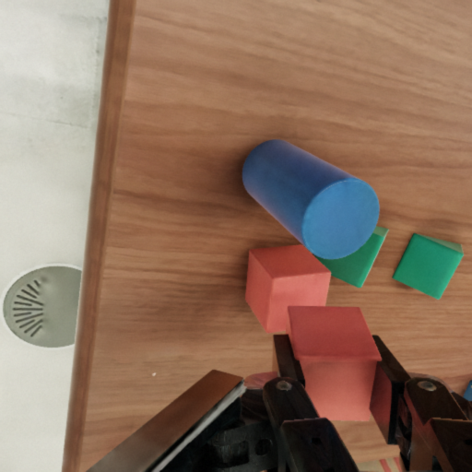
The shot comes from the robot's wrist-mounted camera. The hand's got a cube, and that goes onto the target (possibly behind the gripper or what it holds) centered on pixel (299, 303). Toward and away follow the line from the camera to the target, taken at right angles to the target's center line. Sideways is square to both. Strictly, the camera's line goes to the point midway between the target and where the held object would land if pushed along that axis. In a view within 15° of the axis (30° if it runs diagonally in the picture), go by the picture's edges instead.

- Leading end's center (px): [320, 335]
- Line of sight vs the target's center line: 43°
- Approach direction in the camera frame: [-0.32, -0.41, 0.86]
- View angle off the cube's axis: 40°
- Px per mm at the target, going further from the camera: 1.6

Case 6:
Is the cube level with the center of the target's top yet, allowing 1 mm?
No
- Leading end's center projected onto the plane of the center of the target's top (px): [295, 304]

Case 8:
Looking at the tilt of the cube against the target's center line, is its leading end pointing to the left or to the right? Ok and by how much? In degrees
16° right

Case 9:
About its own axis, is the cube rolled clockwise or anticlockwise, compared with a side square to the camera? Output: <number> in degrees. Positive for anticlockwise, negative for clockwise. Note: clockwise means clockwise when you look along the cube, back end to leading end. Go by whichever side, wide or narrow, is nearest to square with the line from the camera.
-16

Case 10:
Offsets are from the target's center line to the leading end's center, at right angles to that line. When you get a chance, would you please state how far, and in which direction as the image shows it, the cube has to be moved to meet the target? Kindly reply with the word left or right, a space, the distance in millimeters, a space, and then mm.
right 2 mm

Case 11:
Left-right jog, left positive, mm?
-2 mm

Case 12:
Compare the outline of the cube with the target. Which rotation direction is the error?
Counterclockwise

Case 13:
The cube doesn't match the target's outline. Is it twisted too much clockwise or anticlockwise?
anticlockwise
